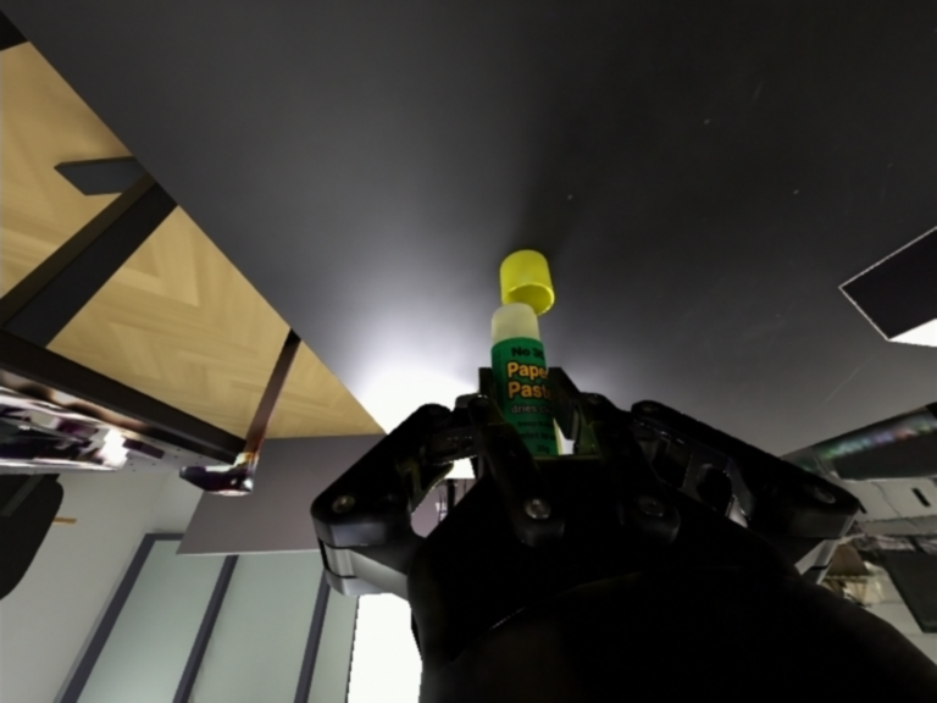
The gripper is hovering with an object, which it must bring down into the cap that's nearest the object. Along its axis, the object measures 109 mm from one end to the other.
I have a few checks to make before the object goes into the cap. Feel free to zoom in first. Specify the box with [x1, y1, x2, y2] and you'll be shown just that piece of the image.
[370, 200, 650, 480]
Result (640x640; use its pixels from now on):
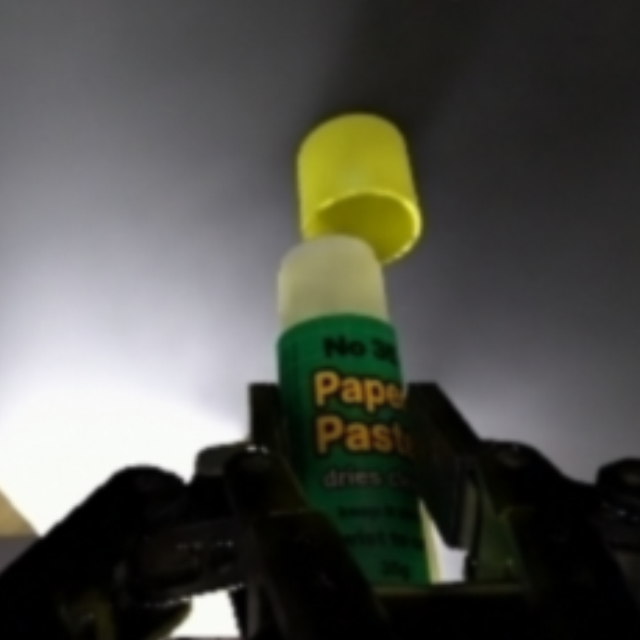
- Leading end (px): [327, 261]
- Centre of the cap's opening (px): [361, 232]
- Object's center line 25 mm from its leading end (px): [335, 344]
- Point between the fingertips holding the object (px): [340, 421]
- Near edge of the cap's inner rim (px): [357, 194]
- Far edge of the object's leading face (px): [331, 285]
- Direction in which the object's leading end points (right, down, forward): [-0.02, -0.89, 0.45]
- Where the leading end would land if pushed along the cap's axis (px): [326, 251]
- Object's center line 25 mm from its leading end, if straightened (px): [335, 338]
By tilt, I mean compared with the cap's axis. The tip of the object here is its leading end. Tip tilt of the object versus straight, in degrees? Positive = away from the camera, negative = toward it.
-6.6°
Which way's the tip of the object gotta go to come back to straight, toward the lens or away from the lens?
Away
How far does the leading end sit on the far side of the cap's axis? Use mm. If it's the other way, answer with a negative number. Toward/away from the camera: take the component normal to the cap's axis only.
5.6
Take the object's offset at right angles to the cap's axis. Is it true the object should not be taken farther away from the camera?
Yes
